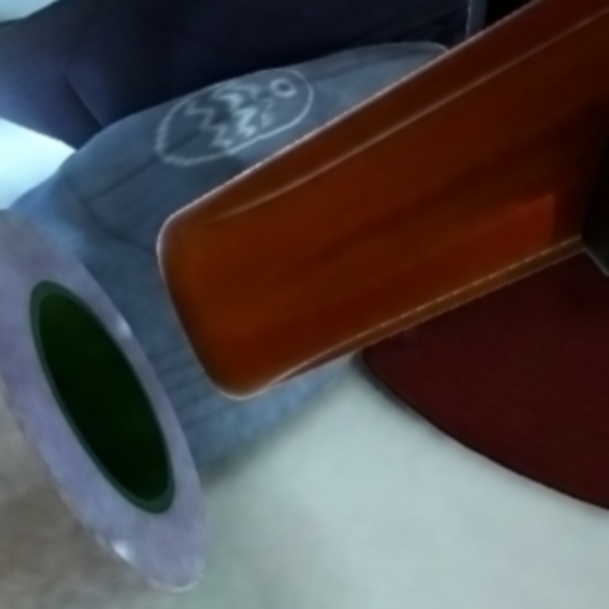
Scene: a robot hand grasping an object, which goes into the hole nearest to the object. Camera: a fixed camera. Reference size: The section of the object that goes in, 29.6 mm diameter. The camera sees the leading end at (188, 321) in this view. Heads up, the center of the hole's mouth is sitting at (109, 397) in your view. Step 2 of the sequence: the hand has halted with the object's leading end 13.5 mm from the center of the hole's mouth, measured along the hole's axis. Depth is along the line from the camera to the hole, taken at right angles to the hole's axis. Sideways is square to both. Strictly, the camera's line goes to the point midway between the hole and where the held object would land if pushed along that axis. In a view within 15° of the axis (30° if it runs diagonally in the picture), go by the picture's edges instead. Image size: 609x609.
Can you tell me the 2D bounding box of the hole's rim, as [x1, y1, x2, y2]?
[39, 293, 168, 501]
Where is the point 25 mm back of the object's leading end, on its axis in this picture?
(356, 235)
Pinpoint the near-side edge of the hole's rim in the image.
(73, 421)
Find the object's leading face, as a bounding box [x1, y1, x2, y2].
[150, 237, 222, 401]
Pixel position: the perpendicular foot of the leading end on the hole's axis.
(188, 351)
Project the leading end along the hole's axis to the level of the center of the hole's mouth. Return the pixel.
(115, 365)
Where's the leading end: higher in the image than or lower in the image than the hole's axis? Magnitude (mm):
3.8 mm higher
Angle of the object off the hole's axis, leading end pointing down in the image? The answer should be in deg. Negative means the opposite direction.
-4
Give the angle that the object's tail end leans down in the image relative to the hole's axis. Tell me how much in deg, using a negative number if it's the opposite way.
4
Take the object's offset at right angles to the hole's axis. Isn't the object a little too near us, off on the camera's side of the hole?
No
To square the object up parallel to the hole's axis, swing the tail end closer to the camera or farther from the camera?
closer
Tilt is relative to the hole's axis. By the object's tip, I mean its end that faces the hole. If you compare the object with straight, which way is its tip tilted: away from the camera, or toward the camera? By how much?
Toward the camera, 4 degrees
